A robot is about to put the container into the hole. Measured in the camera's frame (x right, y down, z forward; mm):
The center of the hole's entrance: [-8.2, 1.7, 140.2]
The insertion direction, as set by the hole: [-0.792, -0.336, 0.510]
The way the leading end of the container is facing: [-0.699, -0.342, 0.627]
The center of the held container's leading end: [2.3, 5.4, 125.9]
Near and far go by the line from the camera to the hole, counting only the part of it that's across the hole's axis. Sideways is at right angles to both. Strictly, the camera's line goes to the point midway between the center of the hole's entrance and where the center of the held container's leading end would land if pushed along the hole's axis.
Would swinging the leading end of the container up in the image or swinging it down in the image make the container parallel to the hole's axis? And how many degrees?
down, 3°

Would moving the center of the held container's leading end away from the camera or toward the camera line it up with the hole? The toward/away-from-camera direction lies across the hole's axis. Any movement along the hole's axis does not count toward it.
away

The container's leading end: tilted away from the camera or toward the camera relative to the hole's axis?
away
